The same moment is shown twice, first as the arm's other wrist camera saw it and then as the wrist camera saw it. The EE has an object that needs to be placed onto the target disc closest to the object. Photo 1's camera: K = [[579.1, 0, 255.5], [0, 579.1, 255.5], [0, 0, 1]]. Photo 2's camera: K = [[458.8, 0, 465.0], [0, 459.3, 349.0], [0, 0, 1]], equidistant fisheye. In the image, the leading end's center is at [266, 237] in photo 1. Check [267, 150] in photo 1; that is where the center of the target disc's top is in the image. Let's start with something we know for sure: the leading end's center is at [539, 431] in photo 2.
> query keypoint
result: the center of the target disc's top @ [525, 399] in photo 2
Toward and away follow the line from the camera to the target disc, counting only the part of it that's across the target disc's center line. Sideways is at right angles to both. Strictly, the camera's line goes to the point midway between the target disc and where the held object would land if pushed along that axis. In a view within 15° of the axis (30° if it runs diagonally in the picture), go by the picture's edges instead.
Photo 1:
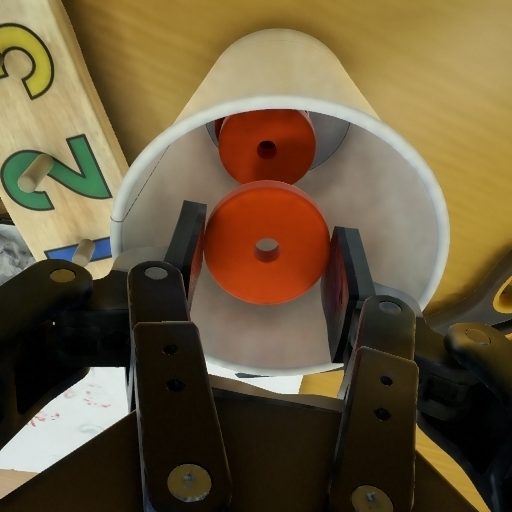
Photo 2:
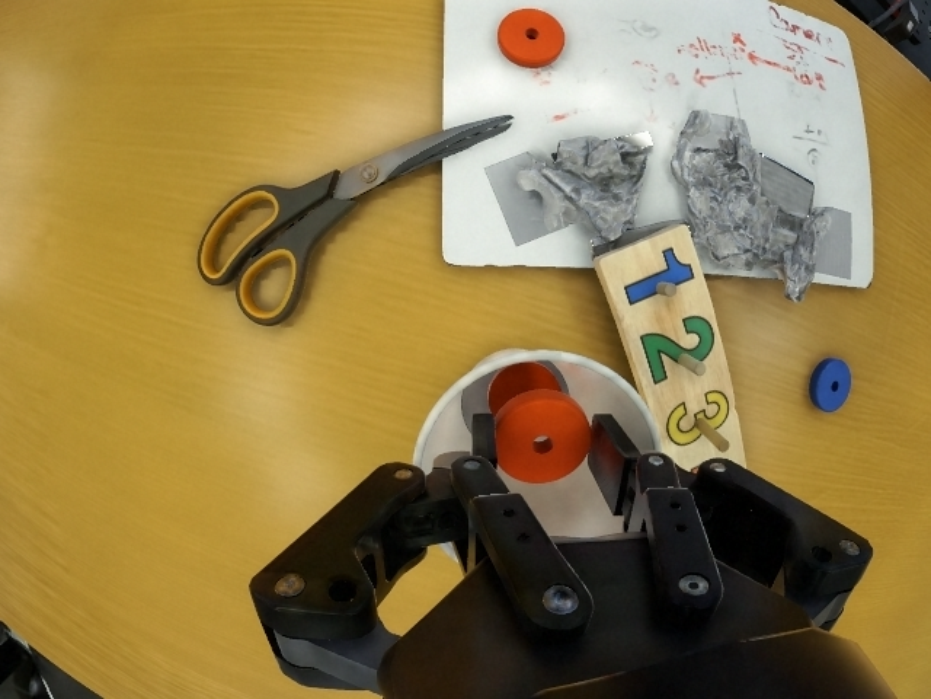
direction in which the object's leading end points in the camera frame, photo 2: [0.01, -0.36, 0.93]
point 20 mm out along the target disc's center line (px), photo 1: [266, 176]
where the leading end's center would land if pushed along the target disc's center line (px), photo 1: [268, 155]
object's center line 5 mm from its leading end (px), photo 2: [541, 438]
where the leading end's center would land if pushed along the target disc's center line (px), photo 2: [524, 395]
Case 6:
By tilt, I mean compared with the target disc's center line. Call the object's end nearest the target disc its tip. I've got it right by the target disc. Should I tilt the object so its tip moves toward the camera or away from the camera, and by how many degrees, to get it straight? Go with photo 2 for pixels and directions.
Tip away from the camera, 11°
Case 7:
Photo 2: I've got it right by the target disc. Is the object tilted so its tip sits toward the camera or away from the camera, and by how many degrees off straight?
Tip toward the camera, 11°
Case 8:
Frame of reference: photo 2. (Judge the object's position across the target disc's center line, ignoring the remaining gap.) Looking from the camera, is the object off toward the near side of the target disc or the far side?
Near side
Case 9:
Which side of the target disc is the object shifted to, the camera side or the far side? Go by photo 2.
The camera side, 2 mm.
